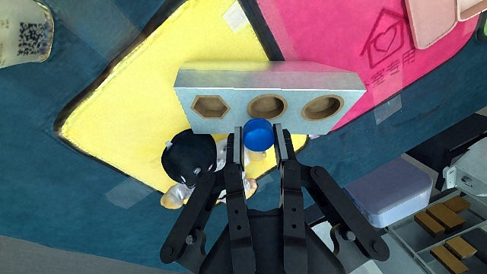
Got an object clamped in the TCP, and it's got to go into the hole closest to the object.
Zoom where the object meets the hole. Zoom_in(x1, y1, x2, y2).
zoom_in(210, 70, 310, 170)
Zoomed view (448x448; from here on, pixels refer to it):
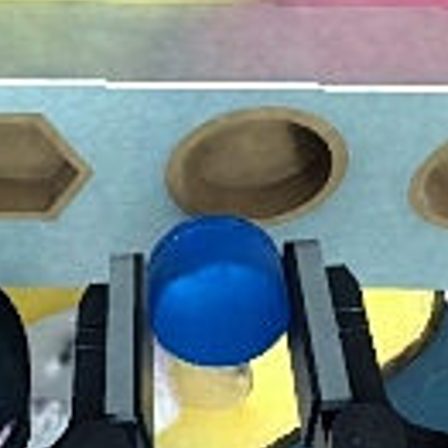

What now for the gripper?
Tilt the object's back end 19° away from the camera, pivoting on its leading end. Move the object 11 mm right and 7 mm toward the camera. Then guide it straight in.
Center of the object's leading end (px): (214, 269)
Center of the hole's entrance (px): (255, 174)
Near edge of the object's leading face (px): (206, 213)
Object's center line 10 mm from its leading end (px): (216, 299)
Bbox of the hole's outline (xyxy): [179, 118, 332, 220]
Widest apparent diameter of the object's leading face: 135 px
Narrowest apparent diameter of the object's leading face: 106 px
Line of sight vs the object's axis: 38°
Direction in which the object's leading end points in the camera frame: [0.02, -0.65, 0.76]
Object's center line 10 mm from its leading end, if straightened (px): (217, 308)
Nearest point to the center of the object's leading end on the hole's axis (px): (264, 246)
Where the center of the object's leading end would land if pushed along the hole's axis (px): (208, 199)
